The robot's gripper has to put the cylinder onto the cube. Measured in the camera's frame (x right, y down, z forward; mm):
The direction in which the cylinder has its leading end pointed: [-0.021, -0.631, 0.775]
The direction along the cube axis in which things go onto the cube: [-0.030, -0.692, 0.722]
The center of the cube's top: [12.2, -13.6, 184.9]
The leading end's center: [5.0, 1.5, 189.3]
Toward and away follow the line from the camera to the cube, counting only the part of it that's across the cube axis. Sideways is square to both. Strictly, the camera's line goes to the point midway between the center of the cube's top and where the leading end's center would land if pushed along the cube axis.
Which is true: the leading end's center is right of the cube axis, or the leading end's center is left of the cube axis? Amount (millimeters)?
8.8 mm left
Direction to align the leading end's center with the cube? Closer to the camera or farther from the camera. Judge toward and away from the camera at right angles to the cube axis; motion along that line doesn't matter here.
Closer
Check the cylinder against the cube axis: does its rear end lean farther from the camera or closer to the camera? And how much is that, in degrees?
5 degrees closer
